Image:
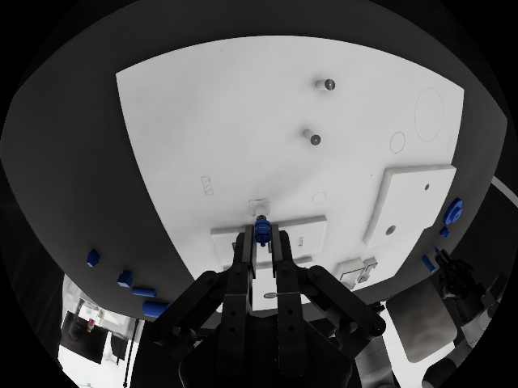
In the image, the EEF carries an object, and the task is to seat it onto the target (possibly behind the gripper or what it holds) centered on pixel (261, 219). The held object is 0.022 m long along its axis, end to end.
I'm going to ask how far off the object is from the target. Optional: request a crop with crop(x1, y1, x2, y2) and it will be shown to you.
crop(220, 180, 320, 280)
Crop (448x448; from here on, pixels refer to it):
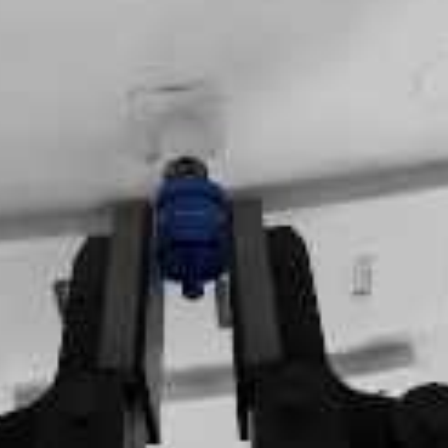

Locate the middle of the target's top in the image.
(185, 176)

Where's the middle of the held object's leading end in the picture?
(189, 201)

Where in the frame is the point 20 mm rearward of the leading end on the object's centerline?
(191, 284)

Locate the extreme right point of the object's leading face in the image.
(228, 198)

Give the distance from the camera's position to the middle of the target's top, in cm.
15.2 cm

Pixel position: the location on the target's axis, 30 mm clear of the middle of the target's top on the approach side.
(202, 297)

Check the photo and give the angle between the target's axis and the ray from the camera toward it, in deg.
40°

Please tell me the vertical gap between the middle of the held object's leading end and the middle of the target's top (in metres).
0.0016 m

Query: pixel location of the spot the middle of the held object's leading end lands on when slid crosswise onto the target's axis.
(186, 182)

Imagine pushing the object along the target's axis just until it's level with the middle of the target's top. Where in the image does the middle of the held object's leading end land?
(188, 195)

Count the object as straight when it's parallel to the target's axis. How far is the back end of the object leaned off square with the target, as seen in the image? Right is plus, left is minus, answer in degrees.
-5°

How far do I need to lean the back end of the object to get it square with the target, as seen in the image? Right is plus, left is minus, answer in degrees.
5°

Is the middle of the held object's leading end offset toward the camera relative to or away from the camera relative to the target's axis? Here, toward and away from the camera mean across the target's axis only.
Away

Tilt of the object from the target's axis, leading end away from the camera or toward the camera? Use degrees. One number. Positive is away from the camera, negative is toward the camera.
-3
